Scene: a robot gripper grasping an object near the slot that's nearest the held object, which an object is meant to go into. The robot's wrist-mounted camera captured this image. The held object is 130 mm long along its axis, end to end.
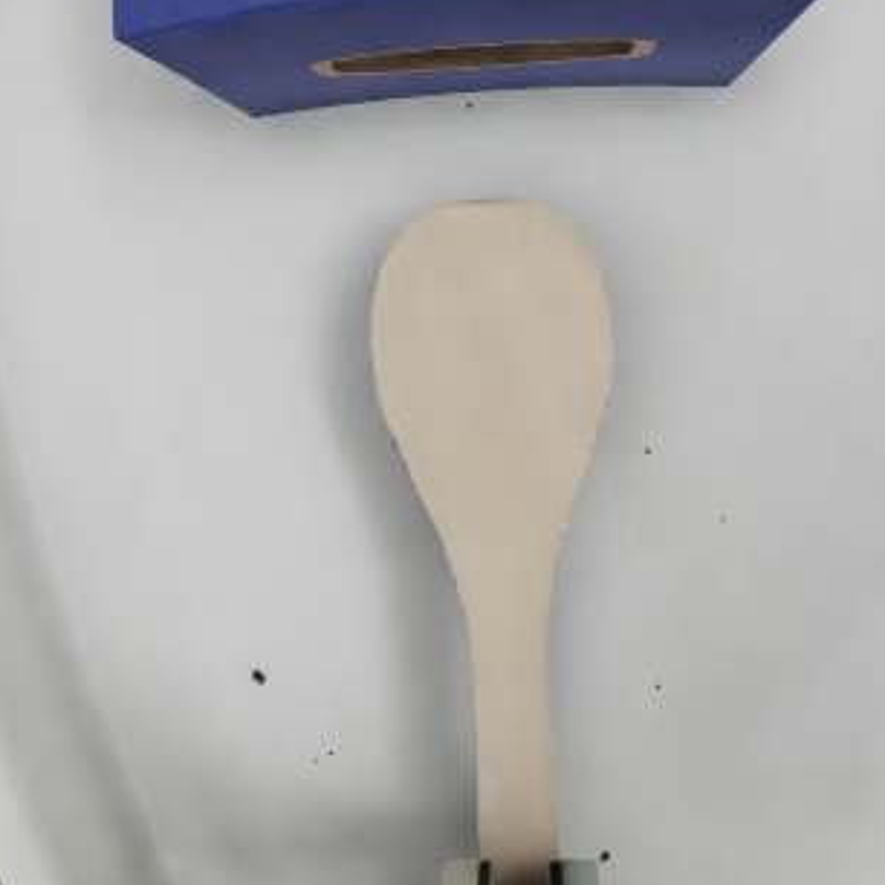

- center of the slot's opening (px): x=483, y=56
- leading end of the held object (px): x=484, y=199
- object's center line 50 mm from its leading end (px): x=506, y=593
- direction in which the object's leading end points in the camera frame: [-0.05, -0.96, -0.27]
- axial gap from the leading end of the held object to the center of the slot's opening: 17.7 mm
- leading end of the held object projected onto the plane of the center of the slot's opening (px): x=477, y=65
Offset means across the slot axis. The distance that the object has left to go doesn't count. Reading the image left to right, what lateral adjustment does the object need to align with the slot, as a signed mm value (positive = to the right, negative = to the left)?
+0.8 mm
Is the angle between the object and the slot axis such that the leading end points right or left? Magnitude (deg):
0°
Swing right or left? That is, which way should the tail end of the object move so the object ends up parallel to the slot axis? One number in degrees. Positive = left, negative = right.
0
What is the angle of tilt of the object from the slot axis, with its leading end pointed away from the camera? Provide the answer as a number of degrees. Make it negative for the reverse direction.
7
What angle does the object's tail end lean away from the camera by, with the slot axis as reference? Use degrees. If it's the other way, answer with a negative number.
-7
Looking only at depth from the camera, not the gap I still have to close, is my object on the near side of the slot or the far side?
It's on the far side.
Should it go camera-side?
Yes.
